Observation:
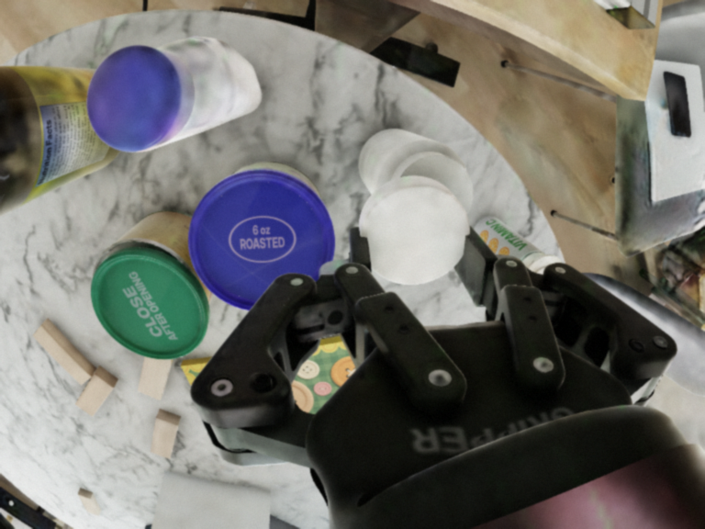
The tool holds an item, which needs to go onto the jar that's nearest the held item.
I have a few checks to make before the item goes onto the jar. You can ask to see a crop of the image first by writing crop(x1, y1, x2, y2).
crop(330, 130, 550, 350)
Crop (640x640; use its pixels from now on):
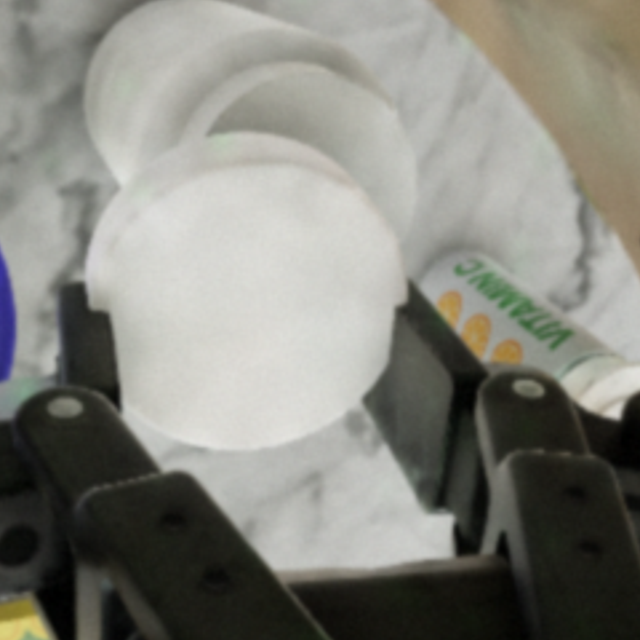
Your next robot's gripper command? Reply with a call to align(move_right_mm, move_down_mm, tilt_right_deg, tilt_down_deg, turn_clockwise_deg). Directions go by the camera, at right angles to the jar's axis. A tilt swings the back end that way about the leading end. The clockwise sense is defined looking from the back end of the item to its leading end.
align(15.0, -9.9, 4, -4, 0)
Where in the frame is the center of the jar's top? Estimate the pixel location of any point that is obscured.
(306, 193)
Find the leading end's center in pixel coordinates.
(237, 277)
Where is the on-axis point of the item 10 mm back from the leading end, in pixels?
(249, 303)
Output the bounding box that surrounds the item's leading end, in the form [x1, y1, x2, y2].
[85, 132, 382, 406]
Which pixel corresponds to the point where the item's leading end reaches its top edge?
(247, 128)
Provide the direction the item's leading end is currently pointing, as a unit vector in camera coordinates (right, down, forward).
[-0.04, -0.48, 0.87]
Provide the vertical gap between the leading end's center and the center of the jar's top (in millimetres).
12.8
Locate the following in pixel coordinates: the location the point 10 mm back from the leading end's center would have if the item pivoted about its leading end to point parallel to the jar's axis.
(254, 299)
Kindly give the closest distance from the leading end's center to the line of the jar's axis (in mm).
18.0
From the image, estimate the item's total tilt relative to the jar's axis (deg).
6
